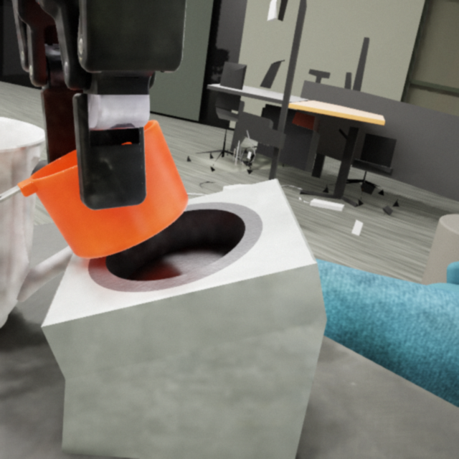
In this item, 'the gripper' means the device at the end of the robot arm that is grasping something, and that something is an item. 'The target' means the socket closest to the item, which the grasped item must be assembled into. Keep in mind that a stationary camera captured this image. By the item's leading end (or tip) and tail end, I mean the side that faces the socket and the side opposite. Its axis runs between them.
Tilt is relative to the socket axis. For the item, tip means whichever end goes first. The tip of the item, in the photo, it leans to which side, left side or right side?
right
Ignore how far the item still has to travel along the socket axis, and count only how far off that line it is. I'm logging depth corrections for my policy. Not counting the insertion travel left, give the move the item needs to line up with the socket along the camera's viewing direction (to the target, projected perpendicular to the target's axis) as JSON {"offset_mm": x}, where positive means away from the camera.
{"offset_mm": -12.7}
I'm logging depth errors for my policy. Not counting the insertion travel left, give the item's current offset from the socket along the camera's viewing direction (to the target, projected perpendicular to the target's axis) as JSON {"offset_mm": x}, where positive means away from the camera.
{"offset_mm": 12.7}
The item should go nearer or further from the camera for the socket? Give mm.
Nearer, 12.7 mm.
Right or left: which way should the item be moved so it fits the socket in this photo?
right
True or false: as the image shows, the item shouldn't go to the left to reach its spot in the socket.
True
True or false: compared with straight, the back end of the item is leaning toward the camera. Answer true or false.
false
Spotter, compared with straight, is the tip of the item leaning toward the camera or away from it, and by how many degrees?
Toward the camera, 6°
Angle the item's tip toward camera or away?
away
